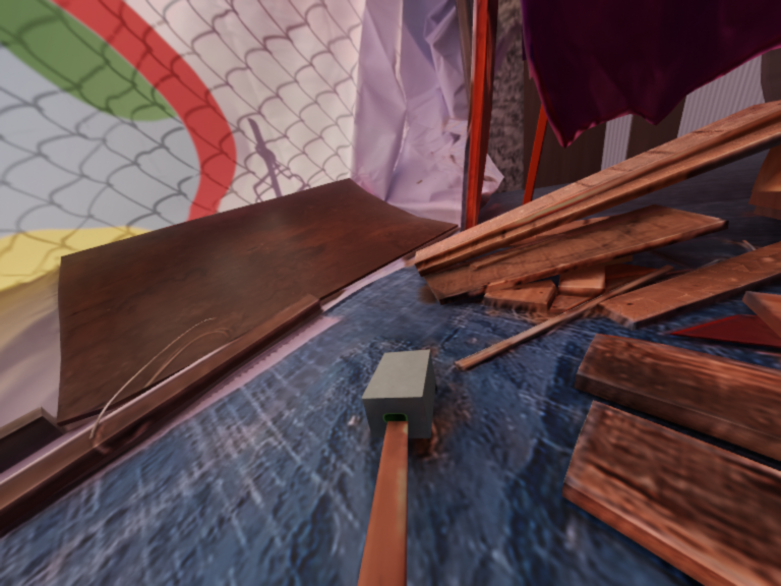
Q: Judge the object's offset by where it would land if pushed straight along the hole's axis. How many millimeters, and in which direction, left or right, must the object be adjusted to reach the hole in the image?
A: 1.8 mm, left
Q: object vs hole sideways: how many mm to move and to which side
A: 1.8 mm, left
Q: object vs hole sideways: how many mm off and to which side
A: 1.8 mm, right
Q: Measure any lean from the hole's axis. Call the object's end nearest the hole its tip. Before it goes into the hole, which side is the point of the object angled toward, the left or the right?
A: It's angled toward the left.
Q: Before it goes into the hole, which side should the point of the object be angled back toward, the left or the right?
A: It should be angled back toward the right.
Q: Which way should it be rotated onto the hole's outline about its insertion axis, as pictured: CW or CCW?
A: CCW
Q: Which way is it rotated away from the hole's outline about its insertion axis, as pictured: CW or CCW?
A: CW
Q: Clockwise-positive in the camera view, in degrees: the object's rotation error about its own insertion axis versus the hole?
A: 7°
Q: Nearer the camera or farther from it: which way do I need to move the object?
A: Farther from it.
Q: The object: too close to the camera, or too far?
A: Too close
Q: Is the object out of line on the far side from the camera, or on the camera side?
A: On the camera side, 3.0 mm.
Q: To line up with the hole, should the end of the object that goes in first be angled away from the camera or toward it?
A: toward
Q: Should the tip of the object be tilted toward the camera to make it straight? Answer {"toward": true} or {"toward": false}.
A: {"toward": true}
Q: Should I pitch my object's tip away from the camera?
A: No.
